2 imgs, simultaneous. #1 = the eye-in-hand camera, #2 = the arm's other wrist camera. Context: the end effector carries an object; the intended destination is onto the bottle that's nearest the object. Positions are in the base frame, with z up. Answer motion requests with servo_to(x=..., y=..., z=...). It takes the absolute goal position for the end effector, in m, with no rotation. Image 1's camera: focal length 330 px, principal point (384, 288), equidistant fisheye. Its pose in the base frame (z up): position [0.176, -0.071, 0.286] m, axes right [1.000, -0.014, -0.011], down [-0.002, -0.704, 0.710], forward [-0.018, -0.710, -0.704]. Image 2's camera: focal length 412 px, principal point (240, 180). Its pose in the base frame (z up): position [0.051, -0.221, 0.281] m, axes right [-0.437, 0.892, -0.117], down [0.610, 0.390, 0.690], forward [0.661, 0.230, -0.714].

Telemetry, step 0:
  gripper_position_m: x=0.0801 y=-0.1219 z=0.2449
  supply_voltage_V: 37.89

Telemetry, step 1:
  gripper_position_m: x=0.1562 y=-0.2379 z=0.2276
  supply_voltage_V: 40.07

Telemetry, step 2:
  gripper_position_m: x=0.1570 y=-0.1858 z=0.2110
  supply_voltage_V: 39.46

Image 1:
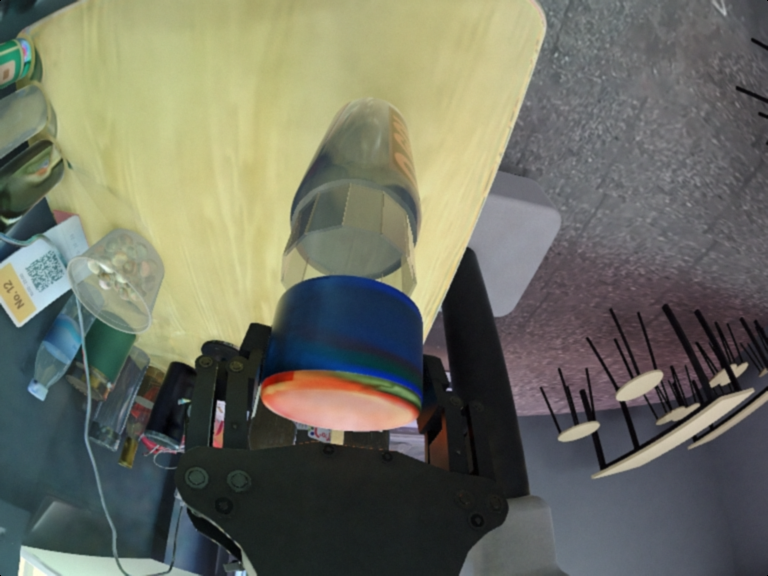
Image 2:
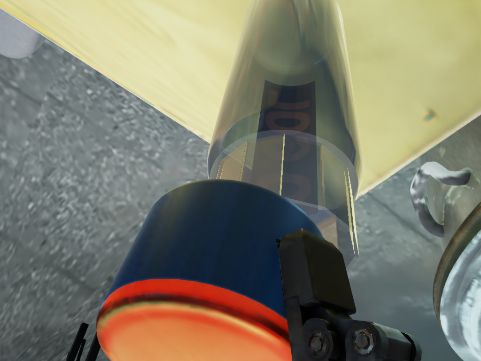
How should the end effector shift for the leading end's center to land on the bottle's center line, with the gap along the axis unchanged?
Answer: servo_to(x=0.1573, y=-0.1695, z=0.2110)

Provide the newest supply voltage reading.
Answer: 39.46 V

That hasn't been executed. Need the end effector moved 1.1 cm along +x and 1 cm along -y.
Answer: servo_to(x=0.1680, y=-0.1958, z=0.2110)
